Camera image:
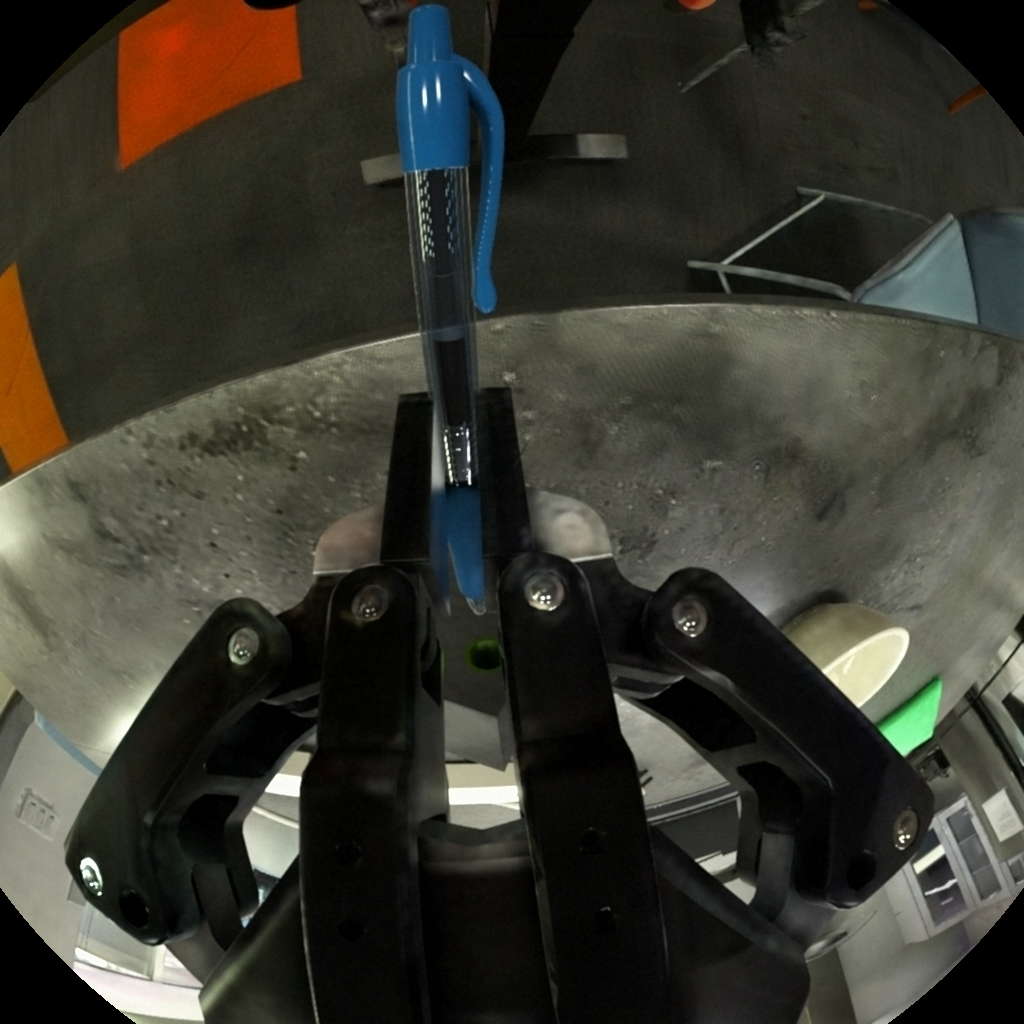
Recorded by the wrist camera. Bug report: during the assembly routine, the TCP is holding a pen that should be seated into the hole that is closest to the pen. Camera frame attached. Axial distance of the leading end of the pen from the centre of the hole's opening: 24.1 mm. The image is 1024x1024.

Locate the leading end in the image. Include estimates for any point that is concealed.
(480, 611)
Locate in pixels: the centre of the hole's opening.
(487, 654)
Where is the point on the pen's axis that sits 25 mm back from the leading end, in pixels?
(473, 558)
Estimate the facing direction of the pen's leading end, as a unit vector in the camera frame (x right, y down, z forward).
[0.01, 0.72, 0.69]
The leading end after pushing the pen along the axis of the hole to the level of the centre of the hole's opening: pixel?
(486, 660)
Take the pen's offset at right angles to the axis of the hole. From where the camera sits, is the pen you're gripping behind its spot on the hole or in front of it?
In front
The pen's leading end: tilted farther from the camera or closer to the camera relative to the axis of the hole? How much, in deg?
11° farther
